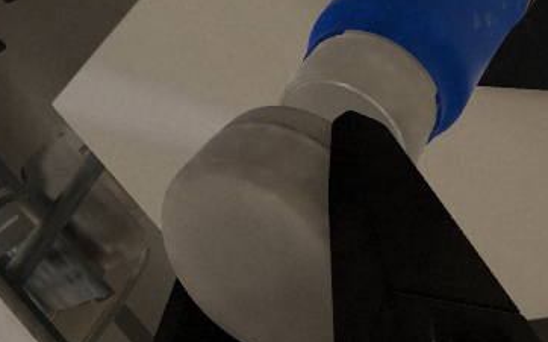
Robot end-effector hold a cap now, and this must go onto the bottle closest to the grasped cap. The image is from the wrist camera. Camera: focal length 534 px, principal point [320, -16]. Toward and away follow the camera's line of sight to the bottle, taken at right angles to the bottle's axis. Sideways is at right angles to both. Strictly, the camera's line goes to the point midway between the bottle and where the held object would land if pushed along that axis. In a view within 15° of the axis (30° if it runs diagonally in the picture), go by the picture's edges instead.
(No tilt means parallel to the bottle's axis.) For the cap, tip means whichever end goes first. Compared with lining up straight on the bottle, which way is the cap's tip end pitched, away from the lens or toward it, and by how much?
Away from the lens, 9°
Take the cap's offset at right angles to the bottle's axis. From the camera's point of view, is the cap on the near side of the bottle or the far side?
The far side.
